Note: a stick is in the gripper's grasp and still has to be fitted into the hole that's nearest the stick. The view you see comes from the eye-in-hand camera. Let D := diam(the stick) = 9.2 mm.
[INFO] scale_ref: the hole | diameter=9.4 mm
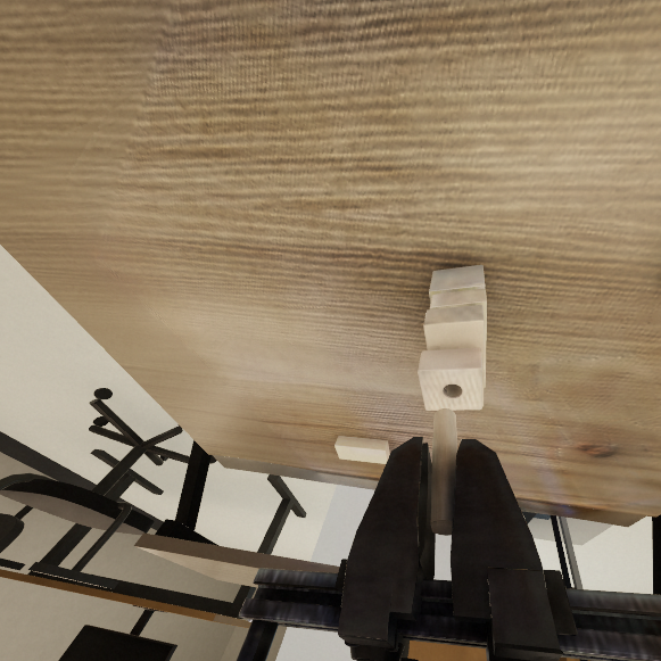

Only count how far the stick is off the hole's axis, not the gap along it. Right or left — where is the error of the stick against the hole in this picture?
Left
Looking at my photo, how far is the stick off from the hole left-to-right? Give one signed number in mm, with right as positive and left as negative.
-3 mm
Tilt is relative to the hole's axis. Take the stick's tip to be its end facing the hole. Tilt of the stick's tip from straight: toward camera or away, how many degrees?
Away, 7.1°
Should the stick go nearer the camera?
No
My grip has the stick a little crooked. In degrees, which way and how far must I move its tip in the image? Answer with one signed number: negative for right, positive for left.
-2.7°
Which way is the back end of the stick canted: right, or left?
It's canted right.
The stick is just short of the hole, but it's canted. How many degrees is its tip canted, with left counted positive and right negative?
+2.7°
